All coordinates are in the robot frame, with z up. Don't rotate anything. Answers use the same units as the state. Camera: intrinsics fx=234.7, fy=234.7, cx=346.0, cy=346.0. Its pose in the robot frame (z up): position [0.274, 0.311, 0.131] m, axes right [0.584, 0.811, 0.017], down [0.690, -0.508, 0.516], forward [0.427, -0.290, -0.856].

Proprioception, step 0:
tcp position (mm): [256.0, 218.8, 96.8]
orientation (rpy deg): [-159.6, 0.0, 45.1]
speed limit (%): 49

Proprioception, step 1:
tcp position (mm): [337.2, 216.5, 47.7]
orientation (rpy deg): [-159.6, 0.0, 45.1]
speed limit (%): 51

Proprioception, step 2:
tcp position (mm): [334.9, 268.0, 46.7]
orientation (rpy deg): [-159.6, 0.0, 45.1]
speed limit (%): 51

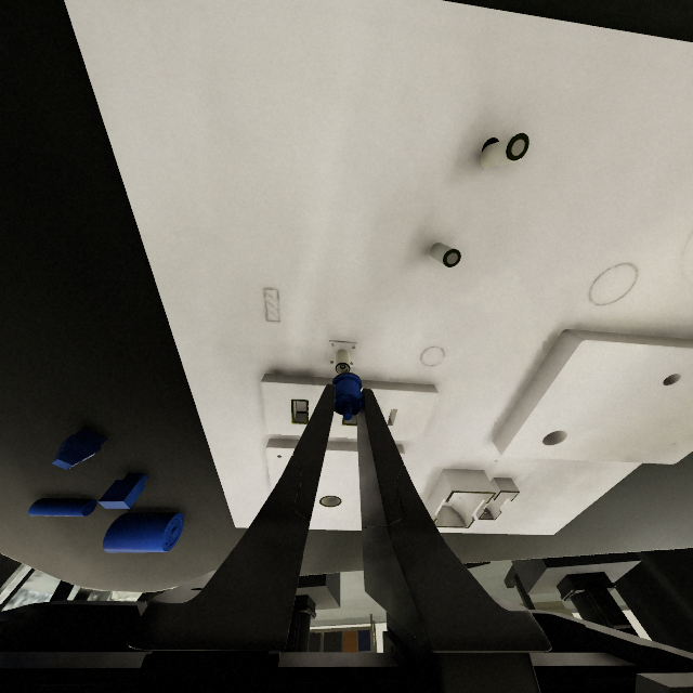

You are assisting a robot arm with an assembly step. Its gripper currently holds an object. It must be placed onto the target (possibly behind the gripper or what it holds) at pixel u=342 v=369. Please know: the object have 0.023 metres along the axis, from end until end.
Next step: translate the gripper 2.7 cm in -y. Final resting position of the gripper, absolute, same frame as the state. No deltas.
[334.9, 241.0, 46.7]
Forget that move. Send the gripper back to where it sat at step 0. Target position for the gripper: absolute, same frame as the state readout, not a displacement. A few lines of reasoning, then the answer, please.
Now at [334.9, 268.0, 46.7]
Move by [-78.9, -49.2, 50.1]
x: 334.9 - 78.9 = 256.0
y: 268.0 - 49.2 = 218.8
z: 46.7 + 50.1 = 96.8
Answer: [256.0, 218.8, 96.8]
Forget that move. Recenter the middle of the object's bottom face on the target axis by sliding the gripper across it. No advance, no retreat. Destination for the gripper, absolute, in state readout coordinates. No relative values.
[336.4, 264.4, 46.7]
